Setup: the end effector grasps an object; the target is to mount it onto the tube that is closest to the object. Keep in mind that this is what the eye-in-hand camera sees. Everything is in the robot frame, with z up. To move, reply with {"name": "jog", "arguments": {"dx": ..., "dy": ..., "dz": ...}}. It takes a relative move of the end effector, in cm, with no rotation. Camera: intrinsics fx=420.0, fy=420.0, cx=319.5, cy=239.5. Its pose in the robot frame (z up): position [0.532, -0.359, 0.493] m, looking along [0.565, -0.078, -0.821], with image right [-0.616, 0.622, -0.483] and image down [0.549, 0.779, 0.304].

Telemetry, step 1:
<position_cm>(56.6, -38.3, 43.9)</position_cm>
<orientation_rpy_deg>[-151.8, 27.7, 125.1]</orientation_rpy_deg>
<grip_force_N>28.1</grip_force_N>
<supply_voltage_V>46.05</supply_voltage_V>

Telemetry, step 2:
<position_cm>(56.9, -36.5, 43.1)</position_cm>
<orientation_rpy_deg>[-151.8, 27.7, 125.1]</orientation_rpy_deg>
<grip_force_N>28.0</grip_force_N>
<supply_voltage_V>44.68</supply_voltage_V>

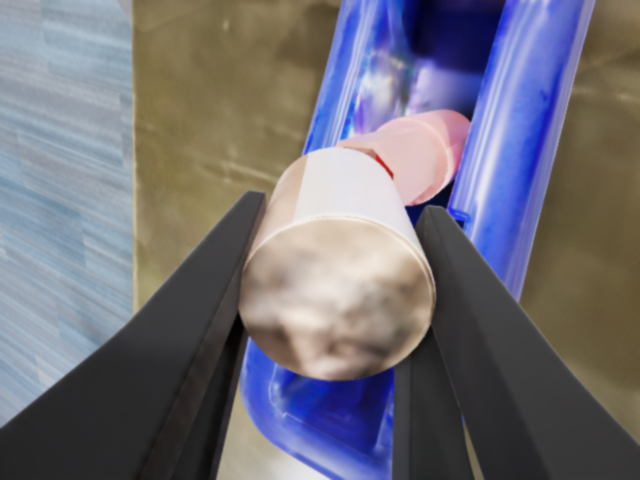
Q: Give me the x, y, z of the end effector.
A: (56.9, -36.5, 43.1)
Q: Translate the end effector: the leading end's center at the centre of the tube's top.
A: {"name": "jog", "arguments": {"dx": -0.3, "dy": -0.2, "dz": -0.8}}
